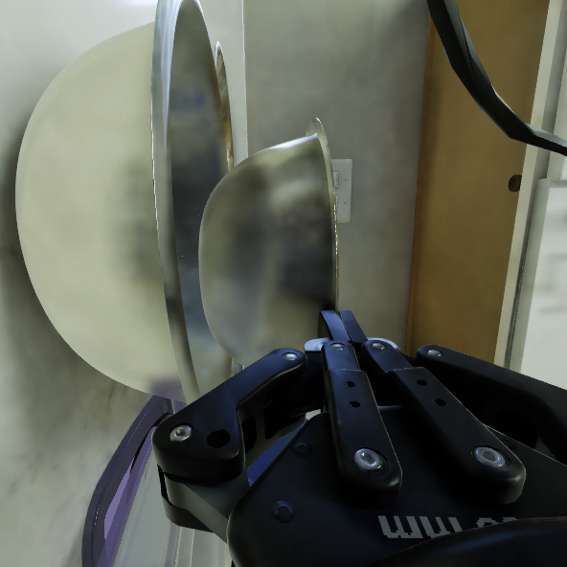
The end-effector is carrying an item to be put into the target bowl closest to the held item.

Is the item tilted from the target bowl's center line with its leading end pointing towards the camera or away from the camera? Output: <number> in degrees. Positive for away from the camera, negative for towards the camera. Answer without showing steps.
1

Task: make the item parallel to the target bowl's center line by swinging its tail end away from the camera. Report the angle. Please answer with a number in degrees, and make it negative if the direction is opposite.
1

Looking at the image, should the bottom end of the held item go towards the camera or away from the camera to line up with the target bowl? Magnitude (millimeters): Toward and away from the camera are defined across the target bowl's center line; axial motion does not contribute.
Unclear from this view: probably between 3 mm towards and 16 mm away. I'd look again from closer, or from another side.
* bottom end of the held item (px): (209, 270)
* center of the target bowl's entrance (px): (205, 233)
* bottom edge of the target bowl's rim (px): (214, 390)
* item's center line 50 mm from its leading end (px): (275, 268)
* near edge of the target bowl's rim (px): (153, 217)
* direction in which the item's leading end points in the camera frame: [-1.00, 0.03, -0.02]
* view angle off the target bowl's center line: 81 degrees
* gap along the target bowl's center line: 2 mm
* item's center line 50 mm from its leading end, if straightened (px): (275, 268)
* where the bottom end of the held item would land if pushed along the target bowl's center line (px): (206, 270)
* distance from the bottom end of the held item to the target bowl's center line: 28 mm
